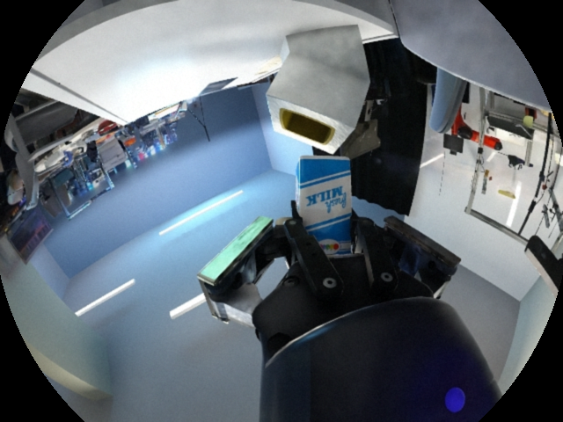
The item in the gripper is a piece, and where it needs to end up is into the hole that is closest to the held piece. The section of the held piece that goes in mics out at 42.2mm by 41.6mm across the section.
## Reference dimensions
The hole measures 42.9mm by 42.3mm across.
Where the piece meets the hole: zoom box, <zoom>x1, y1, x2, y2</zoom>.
<zoom>210, 110, 390, 290</zoom>
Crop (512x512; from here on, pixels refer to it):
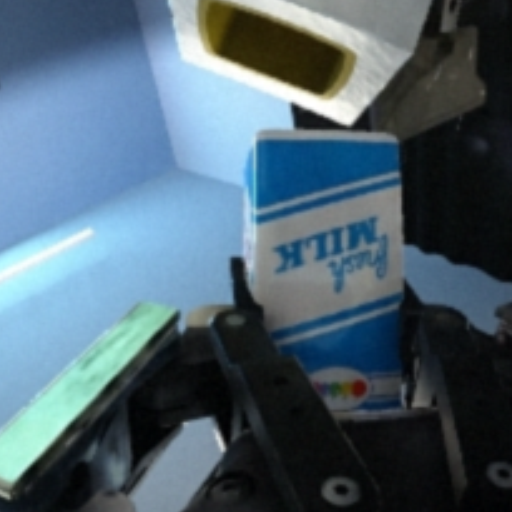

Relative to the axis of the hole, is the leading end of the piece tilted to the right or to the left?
Left

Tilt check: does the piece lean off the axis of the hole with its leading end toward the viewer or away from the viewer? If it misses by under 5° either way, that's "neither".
neither

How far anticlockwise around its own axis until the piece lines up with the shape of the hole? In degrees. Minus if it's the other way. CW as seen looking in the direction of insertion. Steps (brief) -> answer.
Across its leading end, its midline runs from (248, 146) to (377, 150)
Matched to the hole, that would run from (248, 147) to (377, 149)
So it's rolled about 2° clockwise
Answer: 2

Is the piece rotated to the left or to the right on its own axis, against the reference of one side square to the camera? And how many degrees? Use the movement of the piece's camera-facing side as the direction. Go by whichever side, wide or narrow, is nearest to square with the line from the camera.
11° right
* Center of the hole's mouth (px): (272, 52)
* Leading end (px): (314, 147)
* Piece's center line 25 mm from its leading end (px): (317, 233)
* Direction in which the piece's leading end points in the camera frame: [0.00, -1.00, 0.01]
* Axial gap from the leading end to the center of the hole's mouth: 22.8 mm
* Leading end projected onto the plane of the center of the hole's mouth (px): (341, 80)
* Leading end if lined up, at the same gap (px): (243, 118)
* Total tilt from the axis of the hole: 23°
